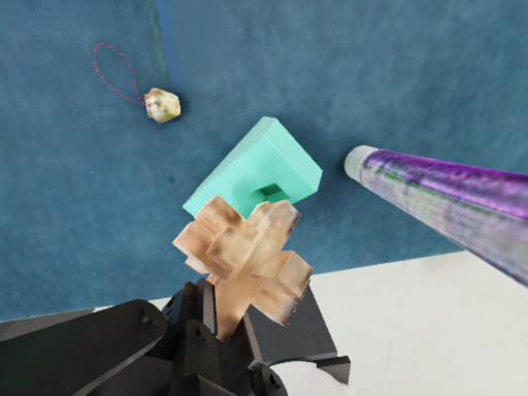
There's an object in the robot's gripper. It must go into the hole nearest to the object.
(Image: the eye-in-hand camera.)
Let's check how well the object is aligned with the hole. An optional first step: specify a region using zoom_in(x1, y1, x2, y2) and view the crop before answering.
zoom_in(190, 160, 360, 330)
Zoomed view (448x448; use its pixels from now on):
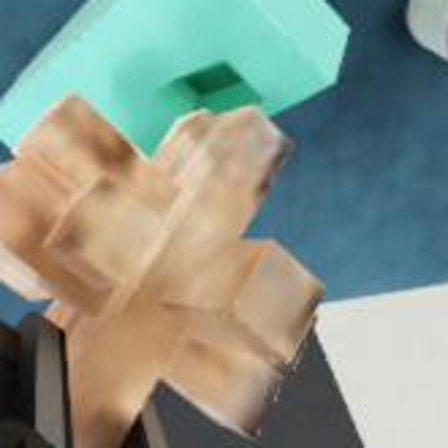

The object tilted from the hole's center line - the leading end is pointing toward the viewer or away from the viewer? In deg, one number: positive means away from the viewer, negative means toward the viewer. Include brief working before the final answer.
If it were straight, the object would be seen about 47° from end-on
It's seen about 62° from end-on
Its back end leans 62 - 47 = 15° away from the viewer, so its leading end points toward the viewer
Answer: -15

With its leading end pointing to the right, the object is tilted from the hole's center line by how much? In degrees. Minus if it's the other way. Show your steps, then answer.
Leading end at [233, 128]
50 mm back along its center line: [109, 321]
If it were straight, that would be at [149, 321]
The difference has a component of 35.4 px to the left
At about 5.46 px/mm, that's 35.4 / 5.46 = 6.5 mm
Its back end leans asin(6.5 / 50) = 7° that way, so its leading end points to the right
Answer: 7

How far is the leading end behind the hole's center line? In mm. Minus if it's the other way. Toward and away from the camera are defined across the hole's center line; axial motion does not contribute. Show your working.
Leading end at [233, 128], hole at [200, 100]
Gap along the axis ≈ 9.1 mm
Pushed straight in, it lands at [243, 103]
Its miss has a component of 15.7 px toward the viewer
Scale that way ≈ 2.88 px/mm
Offset = 15.7 / 2.88 = 5.5 mm
Answer: -5.5

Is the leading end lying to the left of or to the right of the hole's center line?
right

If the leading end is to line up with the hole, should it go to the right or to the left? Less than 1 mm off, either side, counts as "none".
left

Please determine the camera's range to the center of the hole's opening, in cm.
15.2 cm

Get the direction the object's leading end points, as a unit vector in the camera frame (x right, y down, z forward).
[0.50, -0.72, 0.48]
